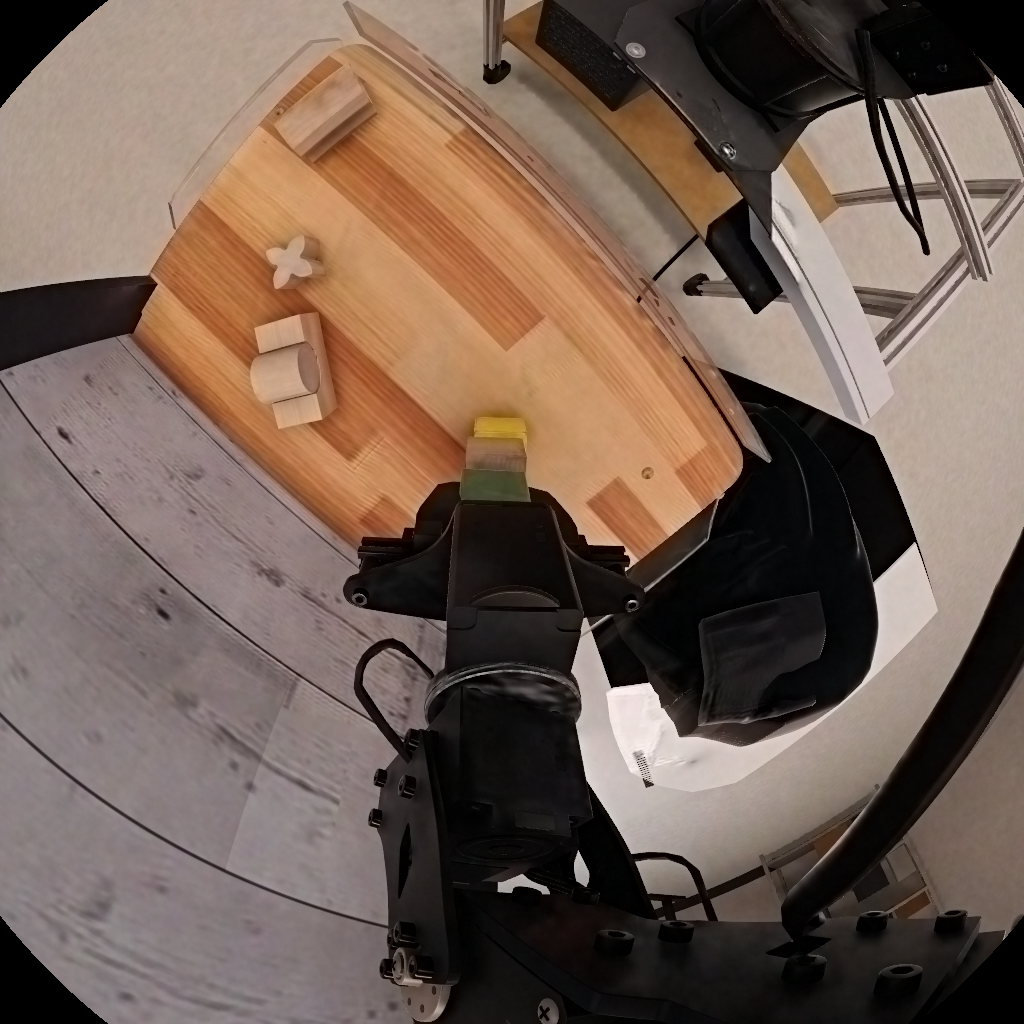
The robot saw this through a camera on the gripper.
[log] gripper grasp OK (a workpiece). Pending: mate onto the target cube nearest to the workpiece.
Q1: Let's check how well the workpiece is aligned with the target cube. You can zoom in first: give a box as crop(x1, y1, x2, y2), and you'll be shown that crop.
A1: crop(430, 410, 570, 550)
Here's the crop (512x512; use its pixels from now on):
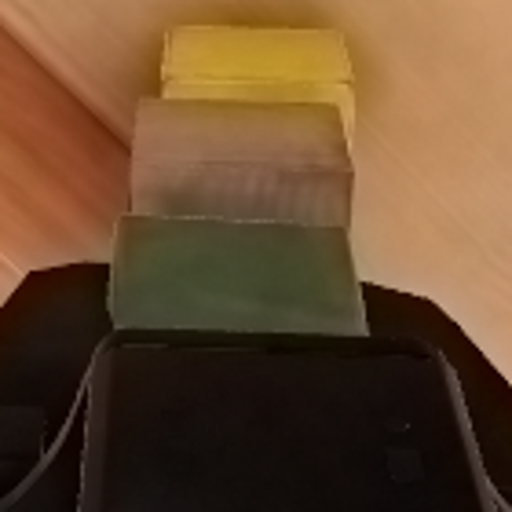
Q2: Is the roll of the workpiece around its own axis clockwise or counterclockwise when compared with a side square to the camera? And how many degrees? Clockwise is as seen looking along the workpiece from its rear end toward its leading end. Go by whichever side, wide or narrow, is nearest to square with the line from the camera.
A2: Clockwise, 6°
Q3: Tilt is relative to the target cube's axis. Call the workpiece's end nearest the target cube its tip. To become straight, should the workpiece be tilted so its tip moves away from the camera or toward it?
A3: It should be tilted so its tip moves away from the camera.
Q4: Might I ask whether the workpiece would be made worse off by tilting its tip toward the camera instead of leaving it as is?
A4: Yes
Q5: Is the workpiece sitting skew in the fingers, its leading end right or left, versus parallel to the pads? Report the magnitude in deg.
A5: Hard to tell from this view: probably between 5° left and 41° right. A closer look or another angle would help.
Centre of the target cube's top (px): [237, 267]
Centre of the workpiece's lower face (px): [224, 319]
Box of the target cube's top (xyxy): [125, 162, 356, 367]
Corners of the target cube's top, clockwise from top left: [129, 162], [356, 171], [340, 367], [125, 360]
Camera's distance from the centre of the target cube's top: 22.2 cm
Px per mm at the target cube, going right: 7.4
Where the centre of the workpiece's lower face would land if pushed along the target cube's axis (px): [223, 268]
